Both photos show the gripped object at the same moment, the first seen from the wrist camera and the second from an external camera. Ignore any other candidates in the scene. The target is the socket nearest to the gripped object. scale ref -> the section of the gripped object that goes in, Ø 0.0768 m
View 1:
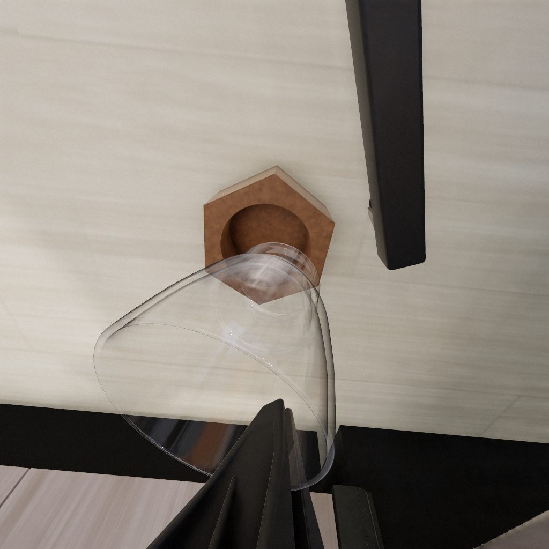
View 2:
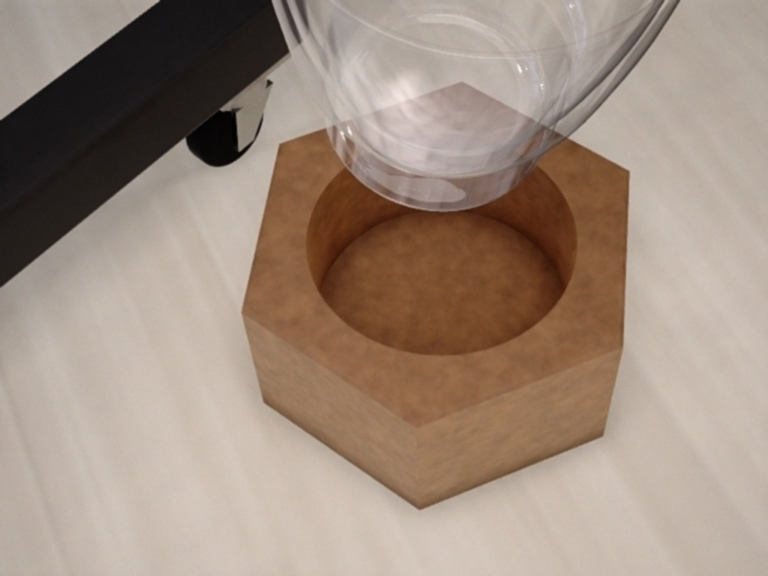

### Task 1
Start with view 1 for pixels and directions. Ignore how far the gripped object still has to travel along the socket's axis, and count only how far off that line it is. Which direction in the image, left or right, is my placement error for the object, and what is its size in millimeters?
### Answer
Right, 12.2 mm
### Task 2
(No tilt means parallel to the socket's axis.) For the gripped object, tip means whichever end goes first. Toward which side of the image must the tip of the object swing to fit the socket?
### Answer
Left
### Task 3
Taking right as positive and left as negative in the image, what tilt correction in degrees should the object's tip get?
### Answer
-13°
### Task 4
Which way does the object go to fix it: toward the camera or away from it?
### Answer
Toward the camera, 4.8 mm.
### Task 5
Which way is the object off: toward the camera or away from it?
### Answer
Away from the camera, 4.8 mm.
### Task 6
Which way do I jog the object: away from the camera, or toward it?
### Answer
toward
